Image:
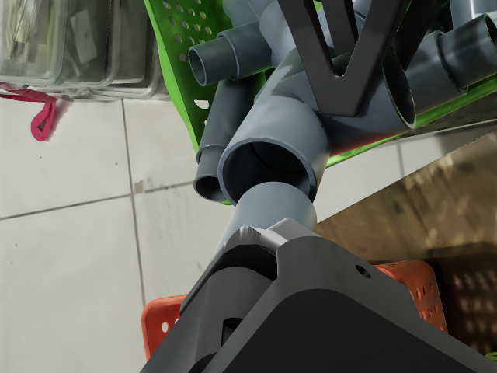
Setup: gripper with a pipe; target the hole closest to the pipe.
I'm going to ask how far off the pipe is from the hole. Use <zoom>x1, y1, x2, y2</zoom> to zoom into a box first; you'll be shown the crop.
<zoom>140, 40, 380, 280</zoom>
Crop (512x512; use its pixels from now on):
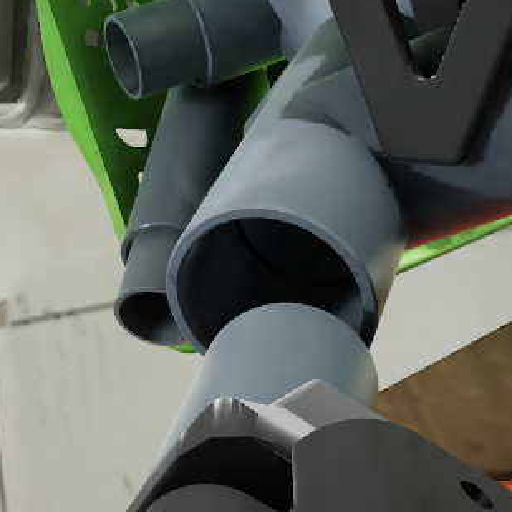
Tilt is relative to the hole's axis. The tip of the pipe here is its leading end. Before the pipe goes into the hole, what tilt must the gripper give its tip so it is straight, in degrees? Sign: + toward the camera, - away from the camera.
+17°
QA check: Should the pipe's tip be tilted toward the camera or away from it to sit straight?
The tip should be tilted 17° toward the camera.
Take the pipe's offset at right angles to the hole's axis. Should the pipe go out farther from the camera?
No
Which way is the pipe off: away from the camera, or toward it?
away
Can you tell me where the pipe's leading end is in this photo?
(289, 386)
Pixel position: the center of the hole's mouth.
(269, 302)
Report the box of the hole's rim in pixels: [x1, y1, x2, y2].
[179, 219, 363, 380]
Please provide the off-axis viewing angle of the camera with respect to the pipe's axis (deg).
23 degrees
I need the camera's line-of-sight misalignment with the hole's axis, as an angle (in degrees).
37 degrees
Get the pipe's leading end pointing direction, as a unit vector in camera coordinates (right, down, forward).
[0.15, -0.33, 0.93]
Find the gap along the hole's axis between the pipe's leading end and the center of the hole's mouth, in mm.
7.2 mm
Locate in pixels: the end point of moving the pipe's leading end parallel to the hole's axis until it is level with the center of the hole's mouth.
(299, 362)
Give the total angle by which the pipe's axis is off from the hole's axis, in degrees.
17 degrees
